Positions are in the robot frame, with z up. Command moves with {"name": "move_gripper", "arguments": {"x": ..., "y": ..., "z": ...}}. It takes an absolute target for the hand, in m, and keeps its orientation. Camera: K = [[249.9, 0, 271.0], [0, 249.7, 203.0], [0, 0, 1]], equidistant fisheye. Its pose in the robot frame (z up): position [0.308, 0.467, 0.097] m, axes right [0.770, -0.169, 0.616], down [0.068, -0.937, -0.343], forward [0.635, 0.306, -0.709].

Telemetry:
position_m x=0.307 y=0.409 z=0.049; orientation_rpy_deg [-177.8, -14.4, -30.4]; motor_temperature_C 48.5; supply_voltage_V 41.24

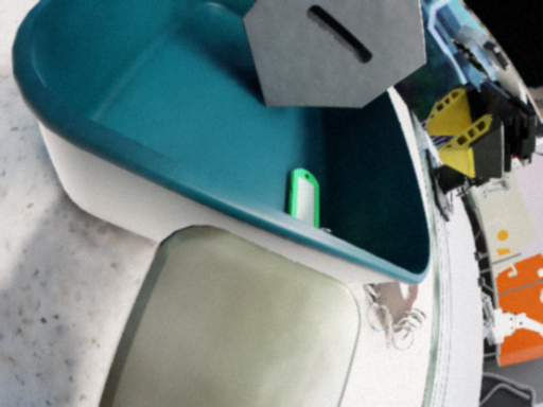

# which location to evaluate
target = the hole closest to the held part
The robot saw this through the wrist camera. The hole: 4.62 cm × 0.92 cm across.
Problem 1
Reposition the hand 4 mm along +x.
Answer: {"name": "move_gripper", "arguments": {"x": 0.311, "y": 0.409, "z": 0.049}}
